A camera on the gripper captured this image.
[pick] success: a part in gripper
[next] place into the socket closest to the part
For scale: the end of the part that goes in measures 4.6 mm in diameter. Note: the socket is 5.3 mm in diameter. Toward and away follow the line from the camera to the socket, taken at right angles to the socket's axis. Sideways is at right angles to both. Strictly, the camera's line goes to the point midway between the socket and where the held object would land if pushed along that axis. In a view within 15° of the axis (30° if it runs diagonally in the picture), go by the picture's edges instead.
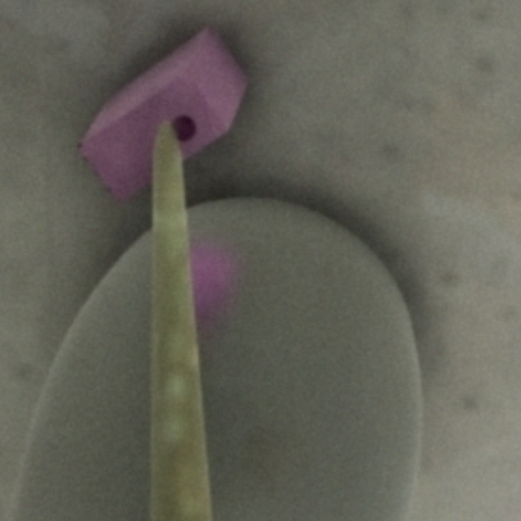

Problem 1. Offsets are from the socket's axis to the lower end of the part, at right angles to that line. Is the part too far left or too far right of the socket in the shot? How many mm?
Left, 3.3 mm
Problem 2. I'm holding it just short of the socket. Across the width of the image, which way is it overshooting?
To the left.
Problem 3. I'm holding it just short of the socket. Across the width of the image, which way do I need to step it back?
To the right.
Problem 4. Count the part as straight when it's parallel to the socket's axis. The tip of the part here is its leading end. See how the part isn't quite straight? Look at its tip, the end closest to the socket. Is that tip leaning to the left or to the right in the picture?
Left
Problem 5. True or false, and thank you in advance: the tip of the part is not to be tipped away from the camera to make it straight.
True
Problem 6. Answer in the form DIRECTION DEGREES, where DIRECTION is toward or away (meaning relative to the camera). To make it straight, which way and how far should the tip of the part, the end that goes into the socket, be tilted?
toward 6.4
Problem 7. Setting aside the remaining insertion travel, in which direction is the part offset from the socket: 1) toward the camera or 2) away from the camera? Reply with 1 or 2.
1
